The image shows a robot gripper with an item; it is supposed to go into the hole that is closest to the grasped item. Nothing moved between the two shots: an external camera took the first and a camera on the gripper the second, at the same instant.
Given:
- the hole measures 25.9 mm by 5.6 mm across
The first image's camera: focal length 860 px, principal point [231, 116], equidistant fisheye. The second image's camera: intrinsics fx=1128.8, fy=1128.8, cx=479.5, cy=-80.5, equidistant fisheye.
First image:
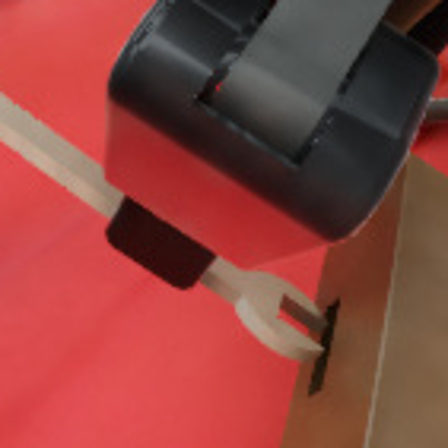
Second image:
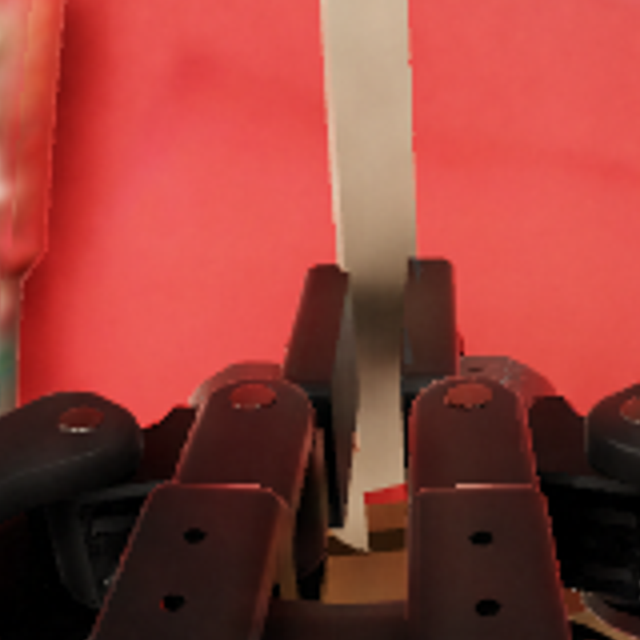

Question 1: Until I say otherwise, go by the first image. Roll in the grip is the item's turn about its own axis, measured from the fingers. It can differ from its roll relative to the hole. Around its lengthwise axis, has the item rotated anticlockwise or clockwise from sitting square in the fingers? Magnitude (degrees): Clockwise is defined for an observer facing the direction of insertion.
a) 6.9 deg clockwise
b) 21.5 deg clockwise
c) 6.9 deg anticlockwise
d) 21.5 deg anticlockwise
d
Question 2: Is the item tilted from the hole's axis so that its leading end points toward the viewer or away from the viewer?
toward
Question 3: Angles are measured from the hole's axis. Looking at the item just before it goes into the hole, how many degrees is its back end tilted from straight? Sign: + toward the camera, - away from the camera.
-6.6°
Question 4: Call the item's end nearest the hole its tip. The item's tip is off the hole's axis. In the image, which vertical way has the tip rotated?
Down
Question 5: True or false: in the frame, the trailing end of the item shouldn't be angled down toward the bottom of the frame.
False
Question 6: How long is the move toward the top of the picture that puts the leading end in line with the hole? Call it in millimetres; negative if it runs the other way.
-0.6
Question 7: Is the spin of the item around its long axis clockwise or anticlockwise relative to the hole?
anticlockwise
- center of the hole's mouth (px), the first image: [324, 346]
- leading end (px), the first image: [321, 341]
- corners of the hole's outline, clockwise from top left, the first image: [326, 307], [341, 296], [321, 389], [306, 399]
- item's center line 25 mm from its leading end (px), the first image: [228, 278]
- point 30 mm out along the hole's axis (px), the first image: [209, 281]
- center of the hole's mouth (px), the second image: [395, 539]
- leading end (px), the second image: [397, 536]
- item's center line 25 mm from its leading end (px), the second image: [388, 417]
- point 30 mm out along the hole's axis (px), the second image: [357, 401]
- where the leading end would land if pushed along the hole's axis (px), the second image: [398, 540]
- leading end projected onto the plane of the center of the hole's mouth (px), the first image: [325, 344]
